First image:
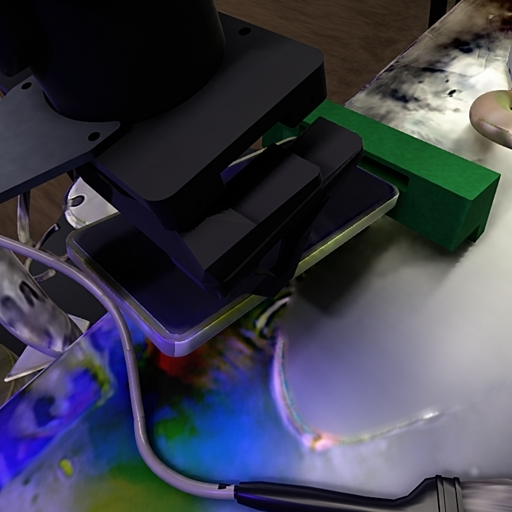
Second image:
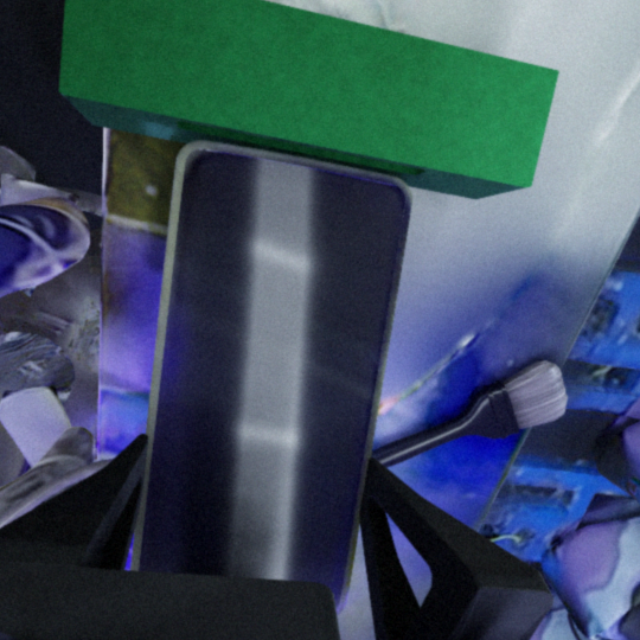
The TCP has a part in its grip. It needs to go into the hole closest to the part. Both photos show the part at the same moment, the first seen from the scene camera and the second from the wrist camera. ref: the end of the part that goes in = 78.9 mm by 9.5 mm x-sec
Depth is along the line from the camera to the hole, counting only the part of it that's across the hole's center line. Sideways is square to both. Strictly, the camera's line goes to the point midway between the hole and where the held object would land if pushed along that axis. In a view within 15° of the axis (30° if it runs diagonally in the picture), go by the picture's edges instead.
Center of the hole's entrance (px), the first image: (348, 155)
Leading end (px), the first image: (345, 165)
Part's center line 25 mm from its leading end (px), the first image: (320, 179)
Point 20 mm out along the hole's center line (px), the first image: (328, 168)
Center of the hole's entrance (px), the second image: (303, 149)
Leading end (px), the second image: (300, 159)
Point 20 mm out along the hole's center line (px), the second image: (293, 214)
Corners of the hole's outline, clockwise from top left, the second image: (174, 120), (427, 170), (416, 175), (177, 128)
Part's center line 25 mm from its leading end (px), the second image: (289, 236)
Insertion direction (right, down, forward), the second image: [0.16, -0.97, -0.19]
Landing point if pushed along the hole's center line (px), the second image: (301, 153)
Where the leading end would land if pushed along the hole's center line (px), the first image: (347, 164)
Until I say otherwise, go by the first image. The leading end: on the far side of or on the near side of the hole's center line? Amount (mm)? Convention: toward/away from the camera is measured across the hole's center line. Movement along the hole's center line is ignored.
4.6 mm to the far side
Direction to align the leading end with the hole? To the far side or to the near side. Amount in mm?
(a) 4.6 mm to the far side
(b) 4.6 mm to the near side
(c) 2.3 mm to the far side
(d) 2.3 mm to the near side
b
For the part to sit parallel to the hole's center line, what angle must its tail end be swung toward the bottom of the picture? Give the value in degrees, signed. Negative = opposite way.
2
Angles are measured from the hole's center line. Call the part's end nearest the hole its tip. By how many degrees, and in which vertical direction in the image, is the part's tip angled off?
2° down
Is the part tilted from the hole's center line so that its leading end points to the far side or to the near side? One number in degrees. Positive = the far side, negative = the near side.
3
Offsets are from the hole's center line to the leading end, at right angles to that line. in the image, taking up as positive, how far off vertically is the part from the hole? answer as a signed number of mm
-4.3 mm
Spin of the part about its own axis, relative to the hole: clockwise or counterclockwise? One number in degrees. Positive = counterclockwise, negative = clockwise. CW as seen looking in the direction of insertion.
-1
